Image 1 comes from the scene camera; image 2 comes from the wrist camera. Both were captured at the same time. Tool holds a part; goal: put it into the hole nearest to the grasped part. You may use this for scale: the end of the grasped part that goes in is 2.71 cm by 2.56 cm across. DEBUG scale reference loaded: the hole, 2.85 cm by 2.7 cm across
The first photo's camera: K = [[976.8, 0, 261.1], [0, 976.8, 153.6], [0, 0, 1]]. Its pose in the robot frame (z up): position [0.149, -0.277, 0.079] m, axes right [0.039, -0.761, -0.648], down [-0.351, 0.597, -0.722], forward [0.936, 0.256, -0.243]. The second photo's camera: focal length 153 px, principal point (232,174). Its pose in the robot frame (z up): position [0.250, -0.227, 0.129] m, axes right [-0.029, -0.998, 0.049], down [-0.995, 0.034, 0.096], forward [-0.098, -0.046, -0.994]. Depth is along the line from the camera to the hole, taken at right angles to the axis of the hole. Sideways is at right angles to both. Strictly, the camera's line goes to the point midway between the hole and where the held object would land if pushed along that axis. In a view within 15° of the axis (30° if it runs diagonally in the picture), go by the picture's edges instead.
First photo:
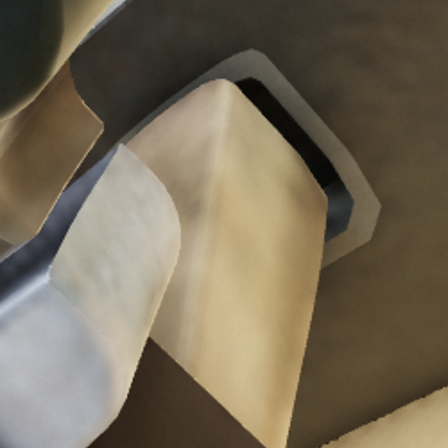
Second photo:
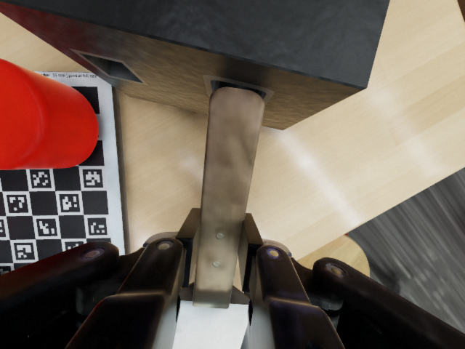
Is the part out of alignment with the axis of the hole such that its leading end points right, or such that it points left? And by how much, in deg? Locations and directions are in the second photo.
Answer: 4° left
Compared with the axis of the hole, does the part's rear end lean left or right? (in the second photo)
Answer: right
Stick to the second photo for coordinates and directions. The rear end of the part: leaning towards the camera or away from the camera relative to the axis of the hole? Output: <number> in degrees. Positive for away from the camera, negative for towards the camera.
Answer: 0
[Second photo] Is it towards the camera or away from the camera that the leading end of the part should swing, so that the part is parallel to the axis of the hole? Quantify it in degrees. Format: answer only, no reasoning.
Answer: 0°
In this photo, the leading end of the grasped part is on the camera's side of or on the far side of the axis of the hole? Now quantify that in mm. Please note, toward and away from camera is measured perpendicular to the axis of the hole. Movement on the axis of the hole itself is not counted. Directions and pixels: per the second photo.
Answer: 3.8 mm to the camera's side
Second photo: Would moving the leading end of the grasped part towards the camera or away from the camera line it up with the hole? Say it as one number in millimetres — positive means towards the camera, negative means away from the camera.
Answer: -3.8
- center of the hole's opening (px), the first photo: (245,187)
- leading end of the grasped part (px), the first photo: (226,173)
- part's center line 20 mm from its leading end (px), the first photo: (198,245)
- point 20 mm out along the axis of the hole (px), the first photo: (211,264)
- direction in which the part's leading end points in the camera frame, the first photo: [0.15, -0.44, 0.88]
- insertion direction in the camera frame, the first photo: [0.21, -0.48, 0.85]
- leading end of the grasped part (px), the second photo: (237,97)
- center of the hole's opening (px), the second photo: (236,97)
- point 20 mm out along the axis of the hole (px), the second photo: (229,134)
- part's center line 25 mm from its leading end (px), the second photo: (231,145)
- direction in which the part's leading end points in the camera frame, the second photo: [0.12, -0.99, -0.10]
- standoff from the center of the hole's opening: 1.4 mm
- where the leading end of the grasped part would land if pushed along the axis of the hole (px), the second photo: (237,94)
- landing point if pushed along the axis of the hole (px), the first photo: (228,169)
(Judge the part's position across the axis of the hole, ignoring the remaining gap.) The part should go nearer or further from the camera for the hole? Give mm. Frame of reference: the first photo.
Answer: Further, 1.8 mm.
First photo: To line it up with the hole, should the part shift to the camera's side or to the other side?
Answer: the other side
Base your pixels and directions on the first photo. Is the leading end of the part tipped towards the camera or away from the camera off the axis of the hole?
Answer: away
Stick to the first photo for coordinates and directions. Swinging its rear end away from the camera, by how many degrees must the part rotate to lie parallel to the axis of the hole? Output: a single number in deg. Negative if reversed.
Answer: 4
